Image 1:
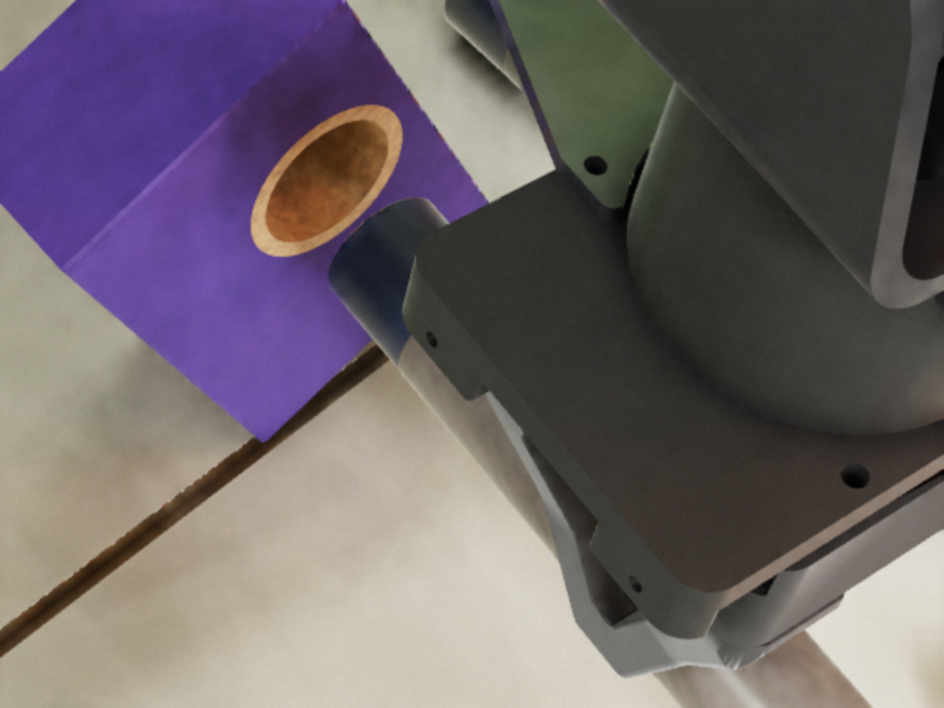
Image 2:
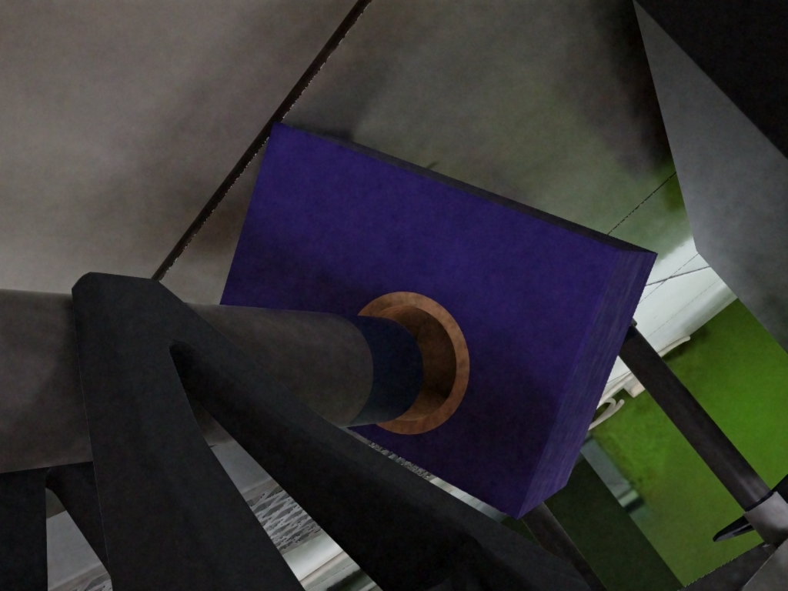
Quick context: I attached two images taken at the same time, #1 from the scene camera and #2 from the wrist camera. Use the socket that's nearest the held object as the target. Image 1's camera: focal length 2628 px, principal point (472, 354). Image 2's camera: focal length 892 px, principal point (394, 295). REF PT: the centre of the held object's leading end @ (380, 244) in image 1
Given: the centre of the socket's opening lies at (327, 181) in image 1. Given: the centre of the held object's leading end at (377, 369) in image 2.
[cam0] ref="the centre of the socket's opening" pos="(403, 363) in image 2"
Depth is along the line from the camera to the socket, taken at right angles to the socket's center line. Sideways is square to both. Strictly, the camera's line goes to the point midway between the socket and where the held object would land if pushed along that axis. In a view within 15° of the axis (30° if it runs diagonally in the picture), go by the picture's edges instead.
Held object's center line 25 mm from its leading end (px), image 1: (462, 341)
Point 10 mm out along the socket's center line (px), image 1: (361, 215)
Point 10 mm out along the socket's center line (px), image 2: (384, 366)
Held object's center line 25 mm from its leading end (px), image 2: (315, 371)
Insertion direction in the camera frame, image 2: [0.47, -0.02, 0.88]
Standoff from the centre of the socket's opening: 0.019 m
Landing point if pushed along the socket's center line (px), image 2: (414, 362)
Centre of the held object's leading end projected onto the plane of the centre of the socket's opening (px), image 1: (317, 181)
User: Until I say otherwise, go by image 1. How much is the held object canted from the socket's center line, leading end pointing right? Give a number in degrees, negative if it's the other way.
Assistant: 3.9
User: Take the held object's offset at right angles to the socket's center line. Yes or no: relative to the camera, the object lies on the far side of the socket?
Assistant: No
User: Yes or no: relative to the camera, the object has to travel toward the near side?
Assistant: No
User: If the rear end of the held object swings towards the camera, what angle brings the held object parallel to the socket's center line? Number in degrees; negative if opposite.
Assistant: 2.9
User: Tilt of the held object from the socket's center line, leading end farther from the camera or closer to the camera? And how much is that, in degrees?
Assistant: 2.9° closer
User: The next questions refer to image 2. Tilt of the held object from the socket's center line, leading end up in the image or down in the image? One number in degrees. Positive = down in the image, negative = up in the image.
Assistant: 4.9
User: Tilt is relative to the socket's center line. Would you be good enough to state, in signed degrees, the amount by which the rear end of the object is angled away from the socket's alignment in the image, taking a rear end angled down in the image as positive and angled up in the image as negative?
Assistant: -4.9°
